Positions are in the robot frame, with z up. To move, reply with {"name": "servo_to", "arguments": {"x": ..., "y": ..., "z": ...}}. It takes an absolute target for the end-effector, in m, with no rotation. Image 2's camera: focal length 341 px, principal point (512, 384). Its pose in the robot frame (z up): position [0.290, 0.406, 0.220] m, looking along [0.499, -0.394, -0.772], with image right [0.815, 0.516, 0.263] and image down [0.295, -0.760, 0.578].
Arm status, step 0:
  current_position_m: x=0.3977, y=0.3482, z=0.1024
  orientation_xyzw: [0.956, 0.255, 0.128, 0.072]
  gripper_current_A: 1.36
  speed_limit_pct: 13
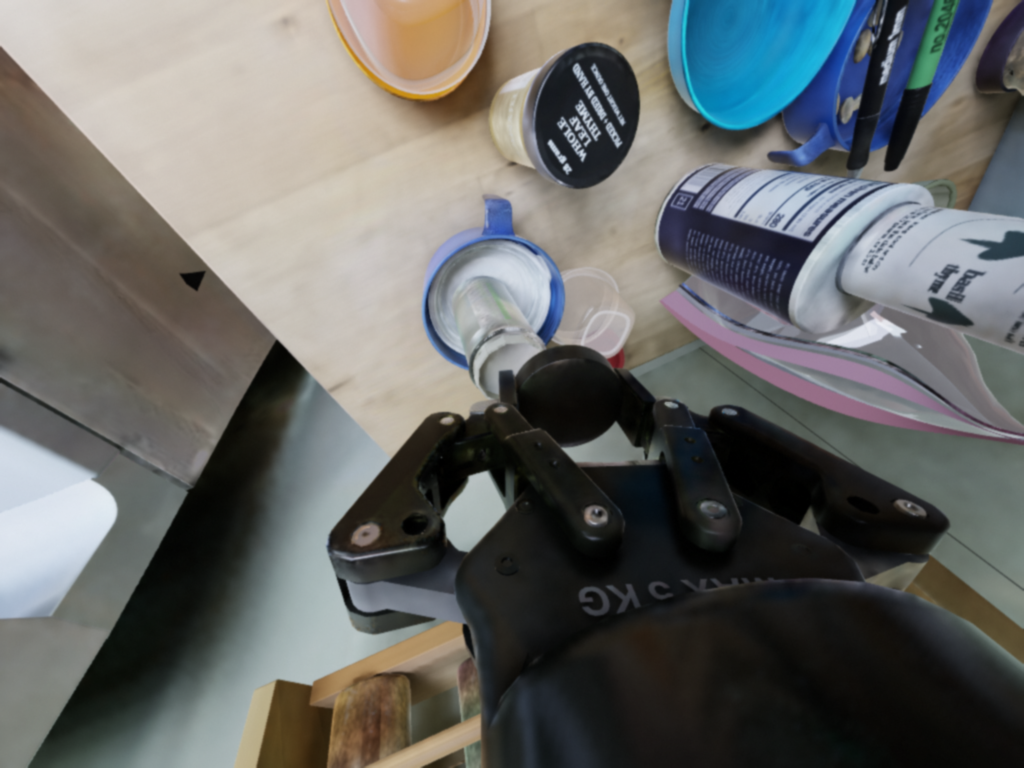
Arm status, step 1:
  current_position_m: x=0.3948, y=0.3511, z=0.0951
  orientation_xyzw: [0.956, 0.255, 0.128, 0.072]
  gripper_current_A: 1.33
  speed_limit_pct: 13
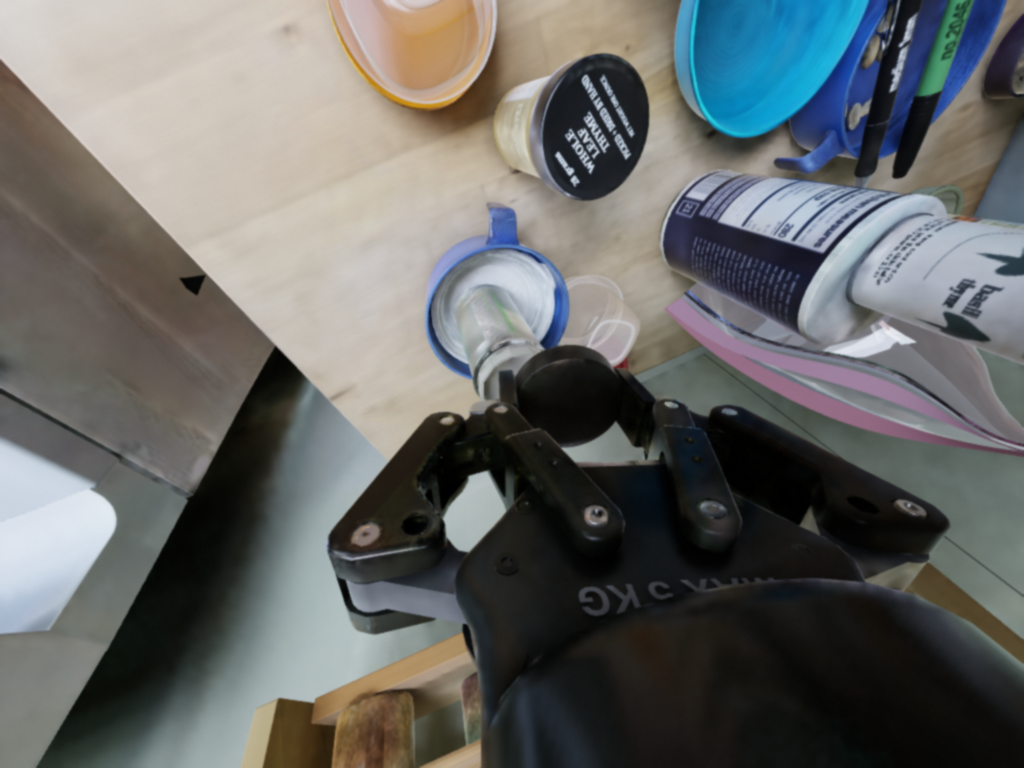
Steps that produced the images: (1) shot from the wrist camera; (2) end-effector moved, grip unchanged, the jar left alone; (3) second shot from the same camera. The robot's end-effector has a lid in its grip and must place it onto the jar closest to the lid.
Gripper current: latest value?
1.33 A

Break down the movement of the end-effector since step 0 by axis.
x=-0.0029, y=0.0029, z=-0.0073

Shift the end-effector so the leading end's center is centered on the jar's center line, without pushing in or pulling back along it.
{"name": "servo_to", "arguments": {"x": 0.3927, "y": 0.3297, "z": 0.0951}}

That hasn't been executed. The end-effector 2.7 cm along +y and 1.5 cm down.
{"name": "servo_to", "arguments": {"x": 0.3948, "y": 0.3781, "z": 0.0801}}
